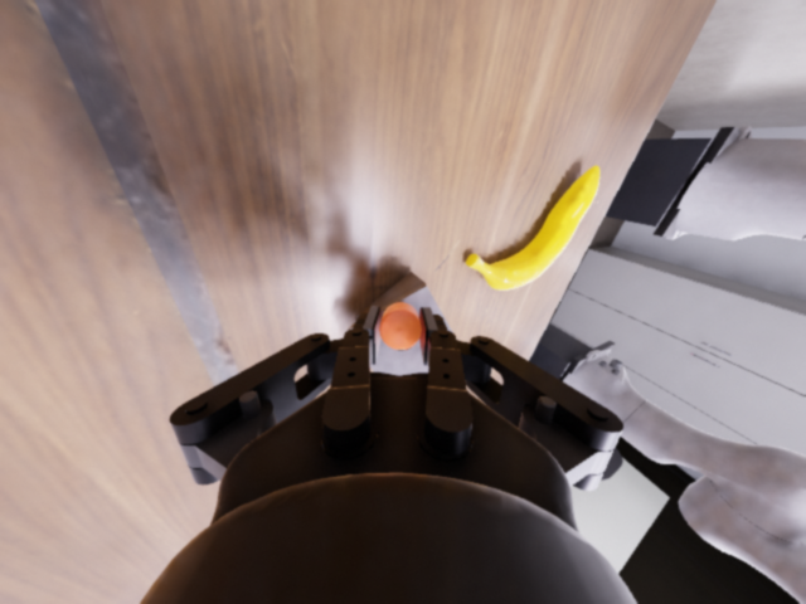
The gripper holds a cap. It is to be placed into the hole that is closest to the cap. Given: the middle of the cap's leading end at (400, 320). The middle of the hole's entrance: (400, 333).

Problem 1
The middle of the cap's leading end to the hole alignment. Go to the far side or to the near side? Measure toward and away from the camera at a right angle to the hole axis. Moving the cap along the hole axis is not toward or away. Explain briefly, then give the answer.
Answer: Leading end at (400, 320), hole at (400, 333)
Gap along the axis ≈ 8.7 mm
Pushed straight in, it lands at (401, 318)
Its miss has a component of 14.7 px to the near side
Scale that way ≈ 1.27 px/mm
Offset = 14.7 / 1.27 = 11.6 mm
Answer: far side

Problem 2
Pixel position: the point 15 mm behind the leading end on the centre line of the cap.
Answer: (400, 326)

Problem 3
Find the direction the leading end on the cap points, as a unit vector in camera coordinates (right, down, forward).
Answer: [0.00, -0.16, 0.99]

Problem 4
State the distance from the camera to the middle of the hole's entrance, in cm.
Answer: 18.2 cm

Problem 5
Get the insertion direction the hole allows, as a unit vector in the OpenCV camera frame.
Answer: [0.06, -0.15, 0.99]

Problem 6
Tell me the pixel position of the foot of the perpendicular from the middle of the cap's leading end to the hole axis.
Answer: (399, 336)
